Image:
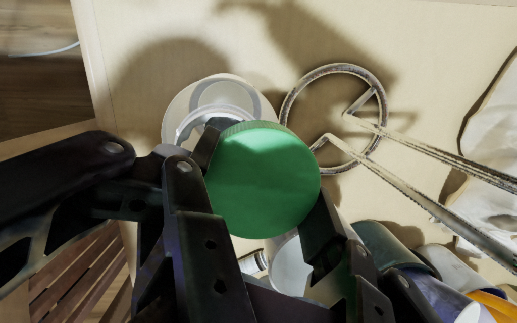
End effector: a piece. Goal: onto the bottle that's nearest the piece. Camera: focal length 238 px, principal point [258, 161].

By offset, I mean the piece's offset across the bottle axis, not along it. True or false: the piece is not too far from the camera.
False
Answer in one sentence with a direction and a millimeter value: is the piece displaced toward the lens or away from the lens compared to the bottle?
It is displaced 9.1 mm away from the lens.
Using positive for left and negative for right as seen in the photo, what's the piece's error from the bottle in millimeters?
-19.0 mm
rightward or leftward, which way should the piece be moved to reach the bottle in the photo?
leftward
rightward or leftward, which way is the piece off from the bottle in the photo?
rightward
